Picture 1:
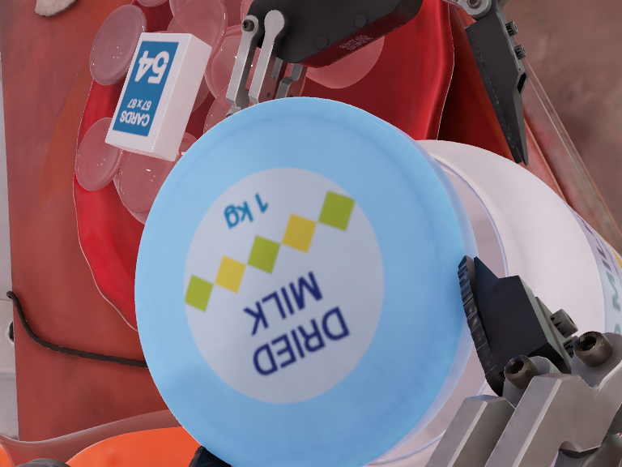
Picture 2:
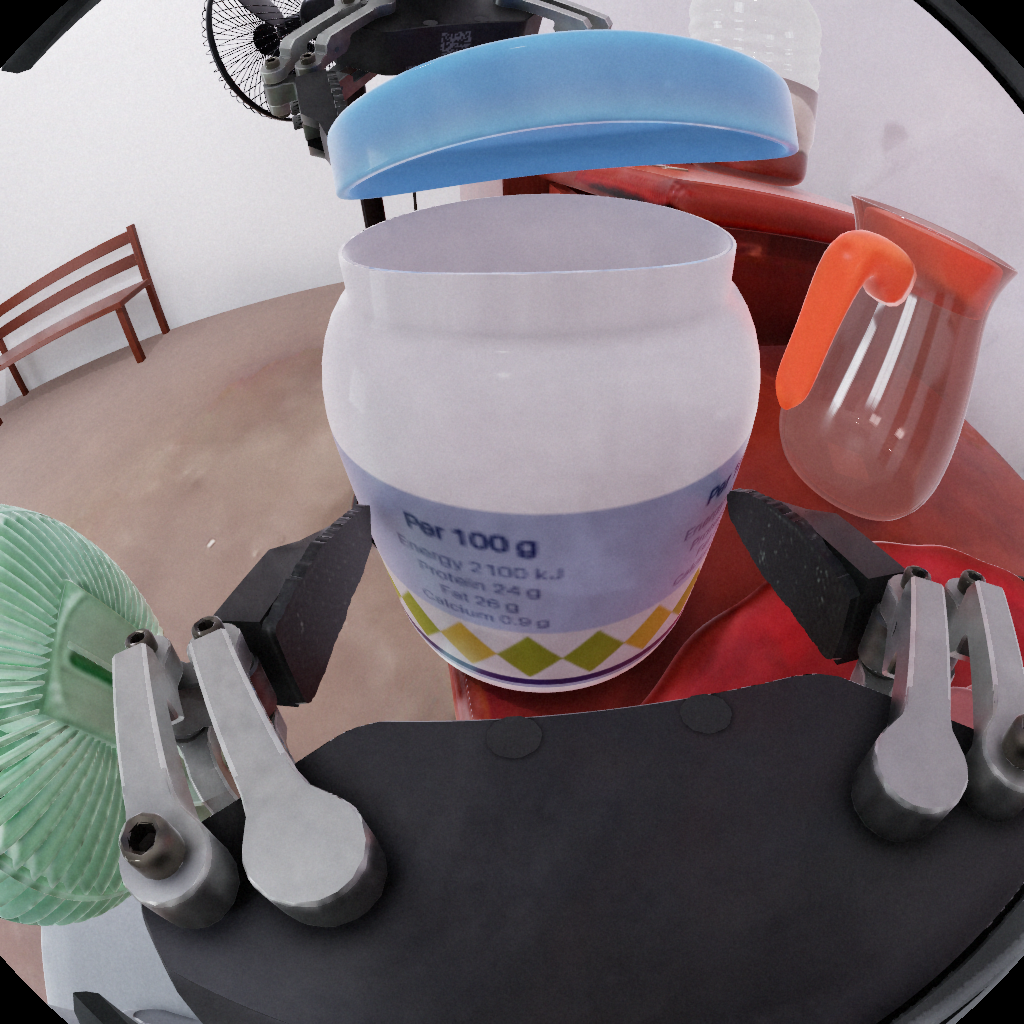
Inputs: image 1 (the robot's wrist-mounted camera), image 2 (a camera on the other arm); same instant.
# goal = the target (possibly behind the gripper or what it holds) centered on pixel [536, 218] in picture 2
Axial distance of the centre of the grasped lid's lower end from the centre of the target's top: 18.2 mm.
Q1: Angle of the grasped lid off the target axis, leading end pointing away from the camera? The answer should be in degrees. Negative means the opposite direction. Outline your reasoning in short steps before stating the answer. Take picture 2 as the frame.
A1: If it were straight, the grasped lid would be seen about 87° from end-on
It's seen about 95° from end-on
Its rear end leans 95 - 87 = 8° further from the camera, so its leading end points nearer to the camera
=> -8

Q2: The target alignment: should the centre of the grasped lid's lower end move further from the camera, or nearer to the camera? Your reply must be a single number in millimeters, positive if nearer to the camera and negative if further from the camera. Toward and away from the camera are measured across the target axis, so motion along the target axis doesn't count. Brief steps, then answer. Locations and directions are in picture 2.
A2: Picture 2: leading end at [565, 158], target at [536, 218]
Picture 1: leading end at [300, 284], target at [352, 297]
Let g be the gap along the axis, d the offset away from picture 2's camera, and s the offset to the right in picture 2
s ≈ 8.5 mm
In picture 2 it looks 17.3 mm out along the axis: 0.98 g + 0.19 d - 0.01 s = 17.3
In picture 1 it looks 0.4 mm across the axis (down is positive): 0.93 d + 0.37 s = 0.4
Solving: g = 18.3 mm, d = -3.0 mm
=> -3.0

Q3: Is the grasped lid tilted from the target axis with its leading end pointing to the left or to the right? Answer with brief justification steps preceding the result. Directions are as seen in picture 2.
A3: Leading end at [565, 158]
10 mm back along its center line: [560, 124]
If it were straight, that would be at [564, 123]
The difference has a component of 4.3 px to the left
At about 3.89 px/mm, that's 4.3 / 3.89 = 1.1 mm
Its rear end leans asin(1.1 / 10) = 6° that way, so its leading end points to the right
=> Right
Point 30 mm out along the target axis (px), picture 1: [300, 283]
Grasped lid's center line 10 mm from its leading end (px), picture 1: [284, 283]
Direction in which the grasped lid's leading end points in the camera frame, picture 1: [0.48, 0.09, 0.87]
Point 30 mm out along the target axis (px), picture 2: [531, 117]
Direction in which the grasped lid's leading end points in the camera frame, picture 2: [0.16, 0.79, 0.59]
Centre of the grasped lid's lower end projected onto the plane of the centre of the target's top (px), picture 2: [566, 220]
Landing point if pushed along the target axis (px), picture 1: [331, 292]
